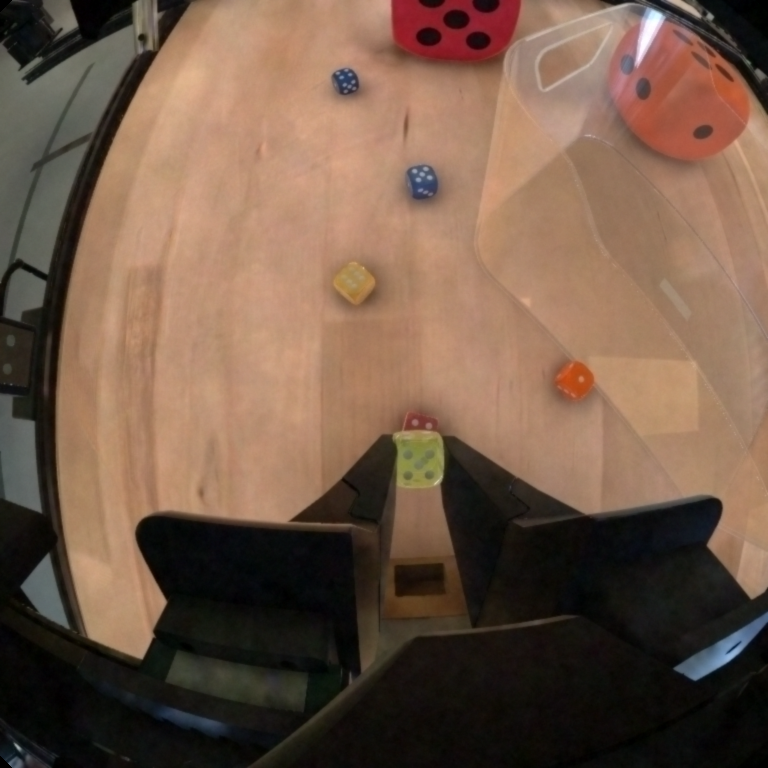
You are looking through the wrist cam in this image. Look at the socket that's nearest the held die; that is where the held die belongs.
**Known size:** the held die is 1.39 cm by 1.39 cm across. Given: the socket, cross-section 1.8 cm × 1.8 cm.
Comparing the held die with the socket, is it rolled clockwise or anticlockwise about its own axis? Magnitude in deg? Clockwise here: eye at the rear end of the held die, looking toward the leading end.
1 deg anticlockwise
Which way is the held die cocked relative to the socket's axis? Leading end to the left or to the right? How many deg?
1 deg left
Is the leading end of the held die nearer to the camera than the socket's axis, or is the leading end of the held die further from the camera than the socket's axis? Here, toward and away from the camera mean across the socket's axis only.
nearer
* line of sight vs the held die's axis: 70 deg
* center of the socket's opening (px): (420, 579)
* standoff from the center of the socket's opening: 37.9 mm
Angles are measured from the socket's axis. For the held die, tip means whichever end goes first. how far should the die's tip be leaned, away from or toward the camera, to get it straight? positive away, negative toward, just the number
+3°
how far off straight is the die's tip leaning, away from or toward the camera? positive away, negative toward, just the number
-3°
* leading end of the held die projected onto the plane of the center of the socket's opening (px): (416, 580)
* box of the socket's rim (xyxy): [394, 562, 450, 596]
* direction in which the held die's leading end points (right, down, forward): [0.02, 1.00, 0.08]
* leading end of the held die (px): (416, 480)
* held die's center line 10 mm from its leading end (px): (416, 447)
